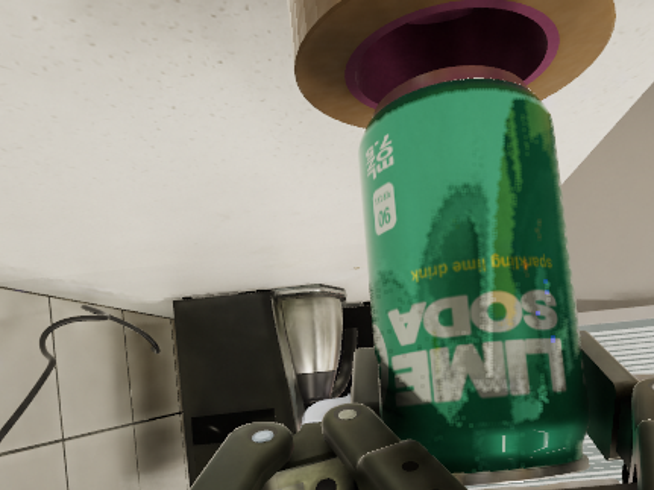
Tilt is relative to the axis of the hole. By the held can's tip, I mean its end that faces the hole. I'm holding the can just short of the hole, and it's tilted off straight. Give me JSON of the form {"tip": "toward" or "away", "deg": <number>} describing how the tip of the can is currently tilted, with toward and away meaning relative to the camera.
{"tip": "away", "deg": 5.8}
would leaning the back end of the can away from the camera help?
yes
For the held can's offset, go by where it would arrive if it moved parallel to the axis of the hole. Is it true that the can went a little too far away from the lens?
No
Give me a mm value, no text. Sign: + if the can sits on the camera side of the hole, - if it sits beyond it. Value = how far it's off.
5.6
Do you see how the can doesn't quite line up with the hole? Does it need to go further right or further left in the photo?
It needs to go further right.
